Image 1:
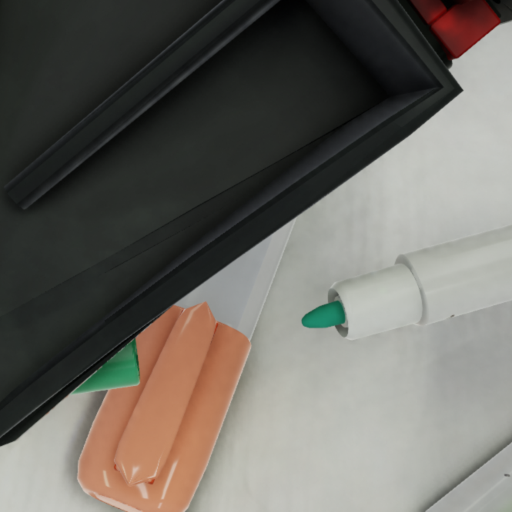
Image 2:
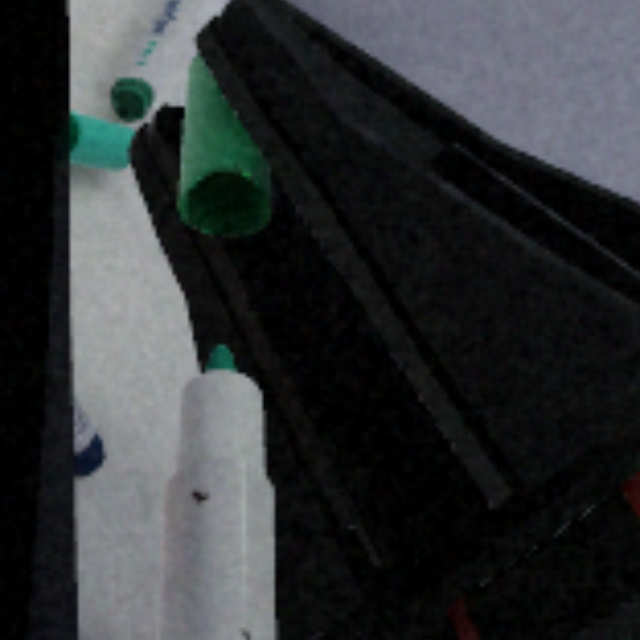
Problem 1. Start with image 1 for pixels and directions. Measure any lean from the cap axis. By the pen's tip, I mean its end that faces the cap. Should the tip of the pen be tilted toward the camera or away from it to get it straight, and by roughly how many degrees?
Away from the camera, 7°

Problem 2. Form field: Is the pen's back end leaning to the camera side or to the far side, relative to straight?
The back end leans 7° to the far side.

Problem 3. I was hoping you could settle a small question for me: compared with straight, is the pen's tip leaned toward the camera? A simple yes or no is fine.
Yes

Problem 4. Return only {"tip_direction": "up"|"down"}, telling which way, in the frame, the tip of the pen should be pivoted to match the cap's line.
{"tip_direction": "up"}
